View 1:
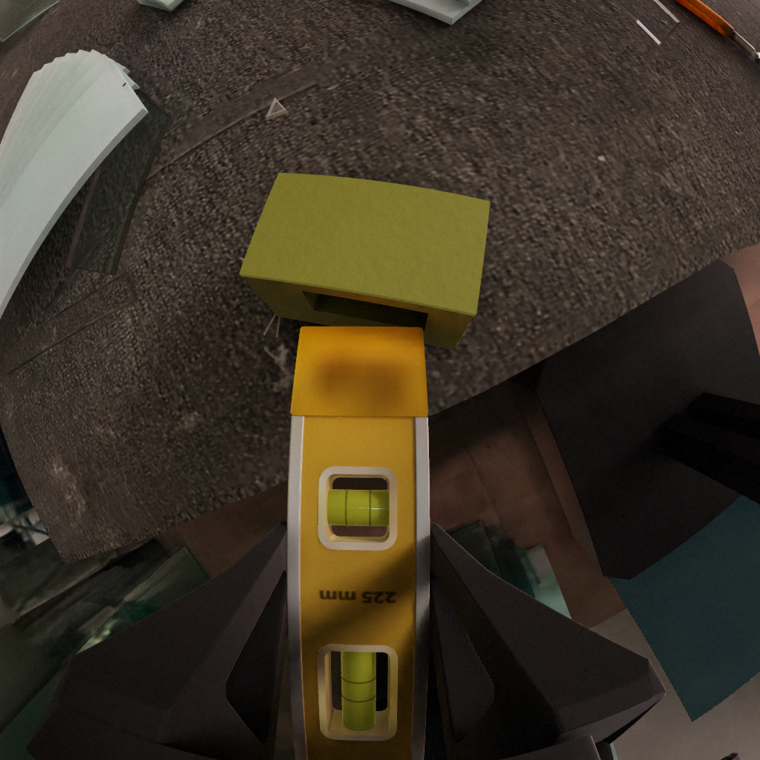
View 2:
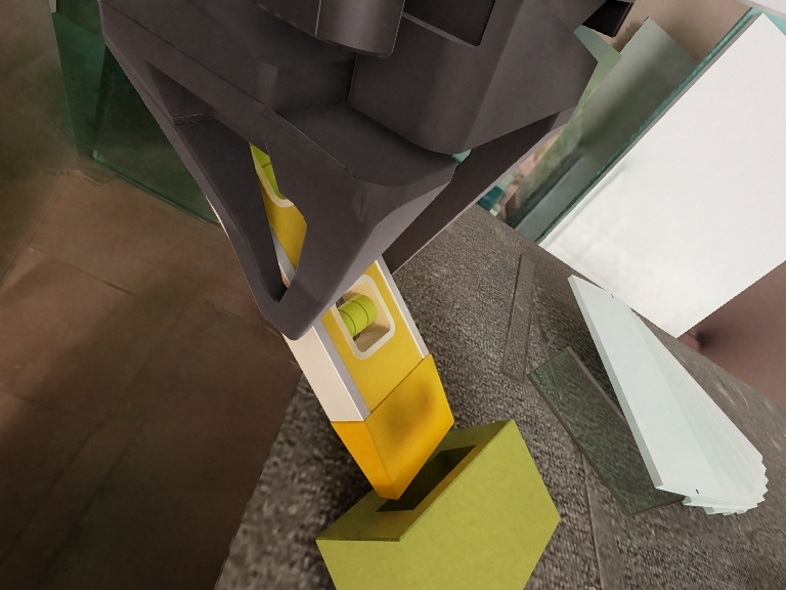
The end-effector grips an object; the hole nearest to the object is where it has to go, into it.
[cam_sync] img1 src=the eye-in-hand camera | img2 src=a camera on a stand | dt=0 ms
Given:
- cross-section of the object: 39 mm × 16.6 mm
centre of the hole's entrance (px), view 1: (366,311)
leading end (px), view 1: (361,331)
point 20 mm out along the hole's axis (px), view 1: (352,369)
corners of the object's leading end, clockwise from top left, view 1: (300,325), (422,326), (419,337), (304,336)
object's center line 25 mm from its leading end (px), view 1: (360,406)
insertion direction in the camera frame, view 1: [0.21, -0.97, 0.15]
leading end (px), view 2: (420,457)
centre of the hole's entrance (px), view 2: (429,476)
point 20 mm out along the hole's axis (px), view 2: (405,423)
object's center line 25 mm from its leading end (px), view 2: (389,397)
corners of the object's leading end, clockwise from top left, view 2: (438,422), (455,422), (397,501), (380,498)
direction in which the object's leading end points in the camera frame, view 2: [0.43, 0.88, 0.18]
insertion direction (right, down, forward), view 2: [0.42, 0.90, -0.08]
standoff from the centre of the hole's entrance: 7 mm
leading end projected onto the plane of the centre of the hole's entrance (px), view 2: (429,476)
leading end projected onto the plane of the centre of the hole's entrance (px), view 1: (366,311)
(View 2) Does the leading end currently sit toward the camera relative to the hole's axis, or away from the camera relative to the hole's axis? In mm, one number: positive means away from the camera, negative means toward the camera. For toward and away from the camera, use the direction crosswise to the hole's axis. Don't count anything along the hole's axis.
0
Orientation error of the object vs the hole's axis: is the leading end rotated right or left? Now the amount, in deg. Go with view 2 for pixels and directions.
right, 3°
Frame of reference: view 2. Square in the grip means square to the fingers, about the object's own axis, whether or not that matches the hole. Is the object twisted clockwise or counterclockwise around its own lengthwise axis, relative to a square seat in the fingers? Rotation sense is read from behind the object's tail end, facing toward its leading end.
counterclockwise
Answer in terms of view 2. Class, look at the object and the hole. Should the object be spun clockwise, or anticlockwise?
anticlockwise
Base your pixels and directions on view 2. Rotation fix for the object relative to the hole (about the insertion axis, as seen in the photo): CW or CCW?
CCW
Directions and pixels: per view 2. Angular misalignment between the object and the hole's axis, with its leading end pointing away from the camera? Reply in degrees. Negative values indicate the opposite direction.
15
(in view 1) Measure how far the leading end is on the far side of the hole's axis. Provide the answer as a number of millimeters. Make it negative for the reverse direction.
0
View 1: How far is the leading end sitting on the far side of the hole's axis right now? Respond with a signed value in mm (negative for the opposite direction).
0
